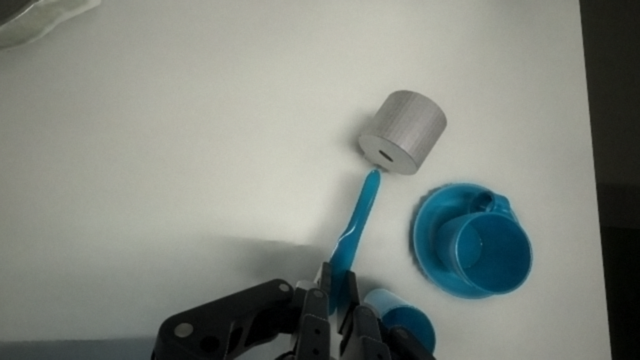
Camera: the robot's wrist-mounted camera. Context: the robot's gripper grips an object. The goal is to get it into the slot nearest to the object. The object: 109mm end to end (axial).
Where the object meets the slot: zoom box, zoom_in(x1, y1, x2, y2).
zoom_in(330, 120, 430, 220)
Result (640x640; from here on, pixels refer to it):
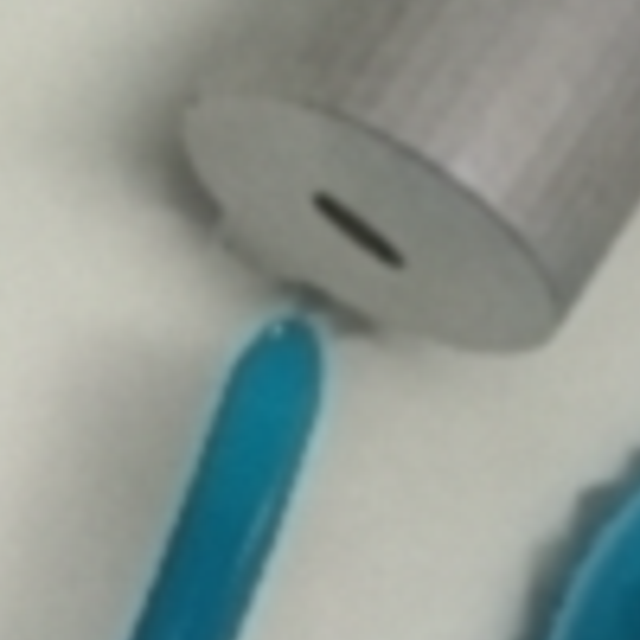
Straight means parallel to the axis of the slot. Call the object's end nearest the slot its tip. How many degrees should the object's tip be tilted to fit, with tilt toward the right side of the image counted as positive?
13.1°
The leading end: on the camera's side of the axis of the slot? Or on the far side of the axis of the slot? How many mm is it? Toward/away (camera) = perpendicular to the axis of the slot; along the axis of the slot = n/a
3.8 mm to the camera's side
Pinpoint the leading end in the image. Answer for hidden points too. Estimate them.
(299, 323)
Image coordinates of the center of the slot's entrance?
(358, 231)
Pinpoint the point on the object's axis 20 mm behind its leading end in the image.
(242, 476)
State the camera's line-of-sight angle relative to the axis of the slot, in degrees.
68.3
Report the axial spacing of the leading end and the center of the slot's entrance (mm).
15.2
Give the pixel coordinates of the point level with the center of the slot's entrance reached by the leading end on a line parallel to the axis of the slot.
(368, 223)
